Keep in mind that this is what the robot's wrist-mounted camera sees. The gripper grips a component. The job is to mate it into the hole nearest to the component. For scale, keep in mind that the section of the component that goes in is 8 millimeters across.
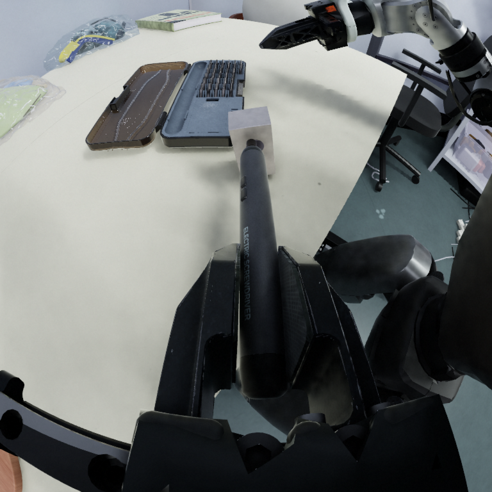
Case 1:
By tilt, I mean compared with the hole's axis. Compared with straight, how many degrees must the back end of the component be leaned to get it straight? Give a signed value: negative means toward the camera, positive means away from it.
+13°
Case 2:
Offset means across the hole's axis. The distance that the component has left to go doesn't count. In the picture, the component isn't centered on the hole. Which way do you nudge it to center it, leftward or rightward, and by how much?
Rightward, 2.4 mm
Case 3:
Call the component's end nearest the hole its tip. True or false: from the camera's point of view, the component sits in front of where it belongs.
True
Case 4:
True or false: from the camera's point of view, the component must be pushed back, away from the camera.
True
